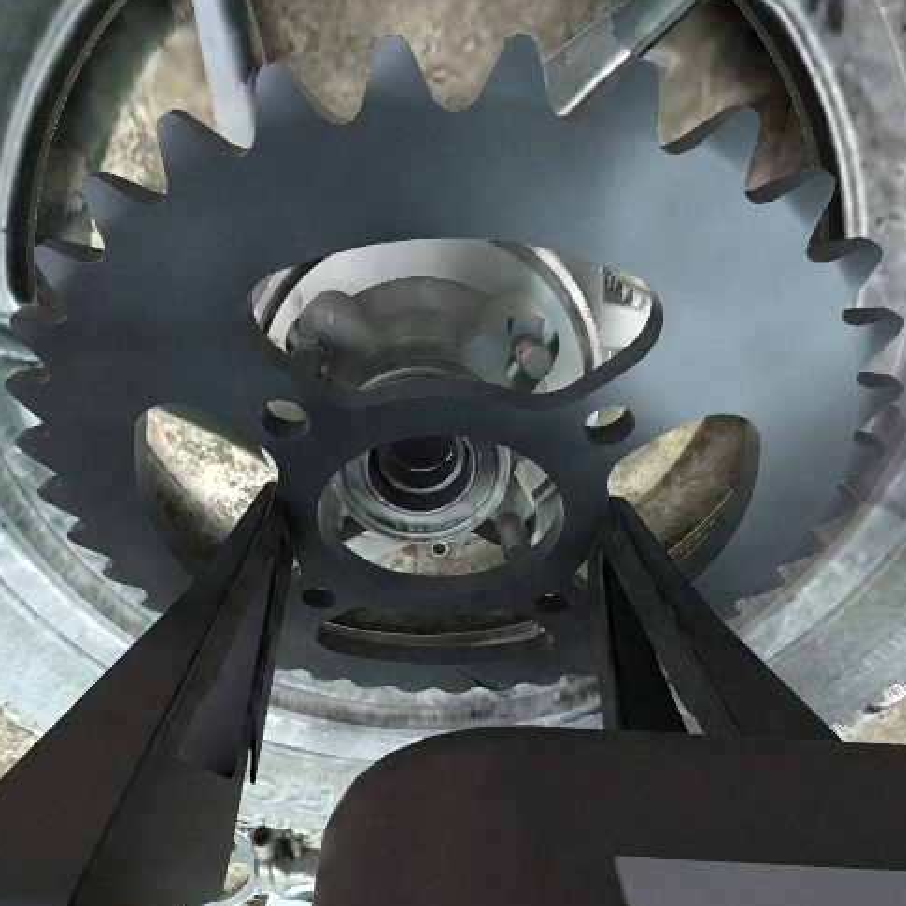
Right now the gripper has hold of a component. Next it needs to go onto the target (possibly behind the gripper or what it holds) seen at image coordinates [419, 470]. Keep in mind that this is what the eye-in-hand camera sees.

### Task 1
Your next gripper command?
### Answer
Swing the component's rear end 16.5° closer to the camera, pivoting on its leading end. Move the component 5 mm left and 4 mm farther from the camera. Then slide it straight on.
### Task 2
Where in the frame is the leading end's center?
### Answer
(438, 508)
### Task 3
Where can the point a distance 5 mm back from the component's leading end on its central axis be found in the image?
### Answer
(439, 523)
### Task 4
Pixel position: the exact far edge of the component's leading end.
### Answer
(440, 681)
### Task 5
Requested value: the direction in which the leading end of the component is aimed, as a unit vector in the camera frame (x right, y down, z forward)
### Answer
[0.02, -0.62, 0.78]
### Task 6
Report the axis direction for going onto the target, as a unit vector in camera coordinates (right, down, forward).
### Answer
[0.02, -0.38, 0.93]
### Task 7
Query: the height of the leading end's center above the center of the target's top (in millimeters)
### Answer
27 mm
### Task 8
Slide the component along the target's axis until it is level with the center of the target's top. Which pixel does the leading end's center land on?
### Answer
(436, 458)
